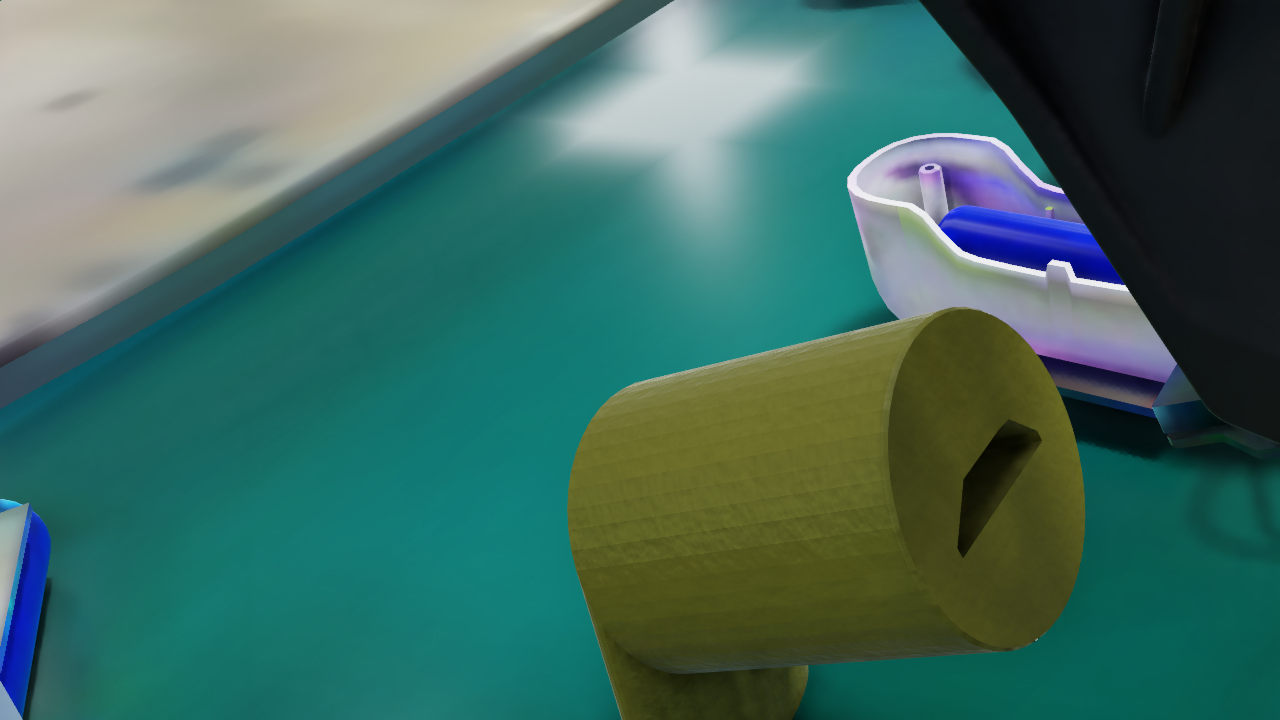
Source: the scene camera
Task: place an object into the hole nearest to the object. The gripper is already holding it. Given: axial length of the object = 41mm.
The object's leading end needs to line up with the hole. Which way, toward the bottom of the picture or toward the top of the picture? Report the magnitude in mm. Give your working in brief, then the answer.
Leading end at (1172, 401), hole at (992, 475)
Gap along the axis ≈ 19.1 mm
Pushed straight in, it lands at (1014, 428)
Its miss has a component of 42.7 px toward the top of the picture
Scale that way ≈ 9.2 px/mm
Offset = 42.7 / 9.2 = 4.6 mm
Final answer: 4.6 mm down
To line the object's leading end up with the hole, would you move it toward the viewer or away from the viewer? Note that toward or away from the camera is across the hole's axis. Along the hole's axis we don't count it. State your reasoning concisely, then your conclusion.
Leading end at (1172, 401), hole at (992, 475)
Gap along the axis ≈ 19.1 mm
Pushed straight in, it lands at (1014, 428)
Its miss has a component of 30.0 px away from the viewer
Scale that way ≈ 5.06 px/mm
Offset = 30.0 / 5.06 = 5.9 mm
Final answer: Toward
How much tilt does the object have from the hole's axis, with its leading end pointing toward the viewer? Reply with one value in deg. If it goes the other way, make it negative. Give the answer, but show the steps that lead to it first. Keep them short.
Leading end at (1172, 401)
10 mm back along its center line: (1265, 386)
If it were straight, that would be at (1264, 385)
The difference has a component of 0.6 px away from the viewer
At about 4.46 px/mm, that's 0.6 / 4.46 = 0.1 mm
Its tail end leans asin(0.1 / 10) = 1° that way, so its leading end points toward the viewer
Final answer: 1
